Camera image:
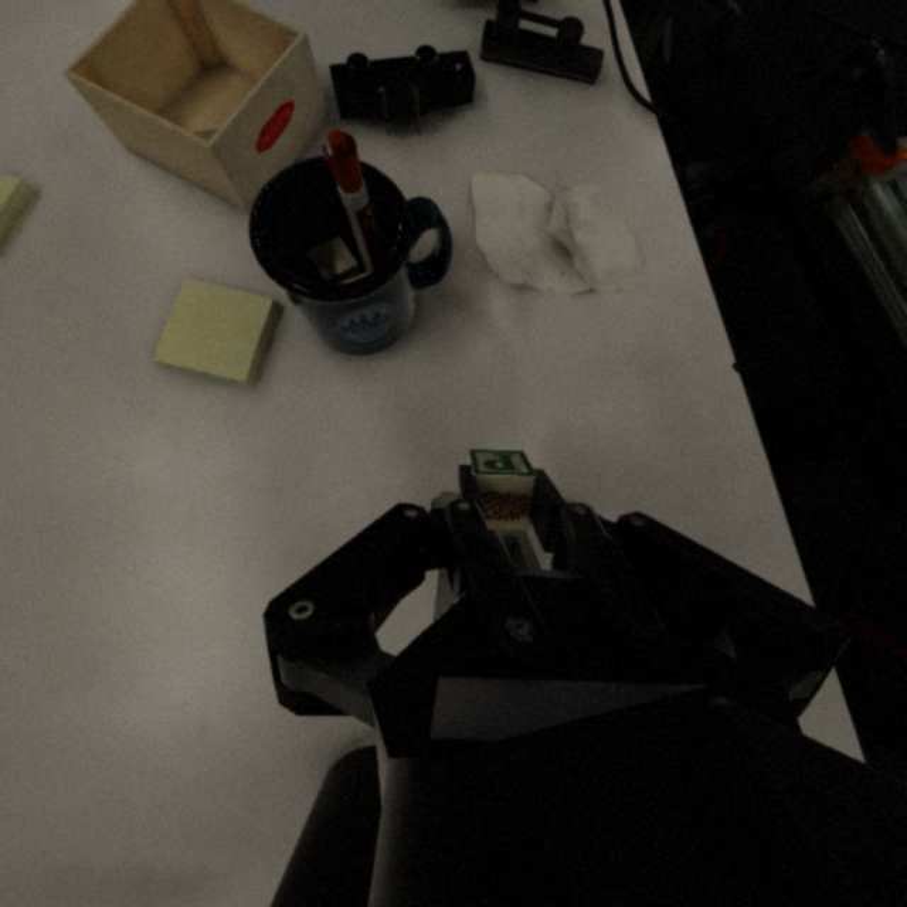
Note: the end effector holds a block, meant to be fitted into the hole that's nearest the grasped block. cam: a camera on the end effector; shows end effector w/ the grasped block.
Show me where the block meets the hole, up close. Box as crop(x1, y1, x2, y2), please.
crop(380, 410, 580, 610)
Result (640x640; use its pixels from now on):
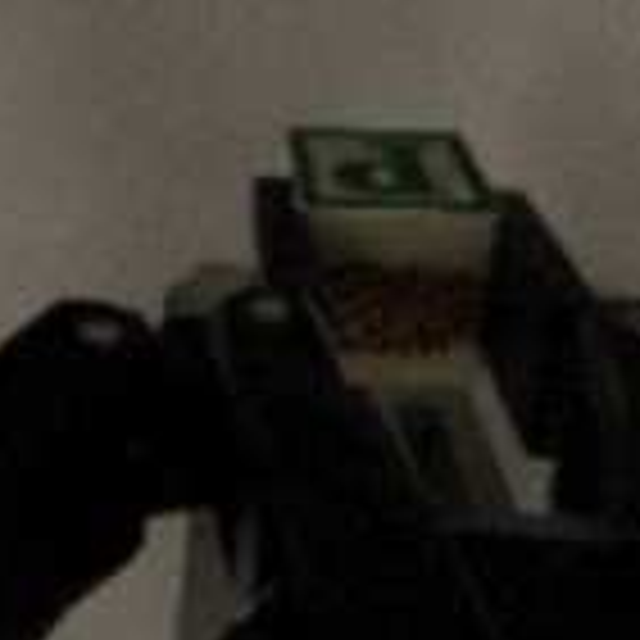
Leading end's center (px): (368, 334)
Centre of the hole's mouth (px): (355, 451)
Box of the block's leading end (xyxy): [270, 284, 480, 390]
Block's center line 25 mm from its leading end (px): (383, 193)
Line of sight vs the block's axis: 58°
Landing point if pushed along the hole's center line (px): (352, 447)
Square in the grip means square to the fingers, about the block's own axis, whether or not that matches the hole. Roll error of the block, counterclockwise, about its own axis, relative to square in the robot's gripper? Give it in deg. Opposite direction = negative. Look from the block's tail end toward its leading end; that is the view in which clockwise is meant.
0
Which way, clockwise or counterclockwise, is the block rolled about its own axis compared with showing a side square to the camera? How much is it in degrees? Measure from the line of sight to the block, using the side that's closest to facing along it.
Counterclockwise, 11°
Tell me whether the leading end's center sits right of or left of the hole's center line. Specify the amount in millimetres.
Left, 0.5 mm
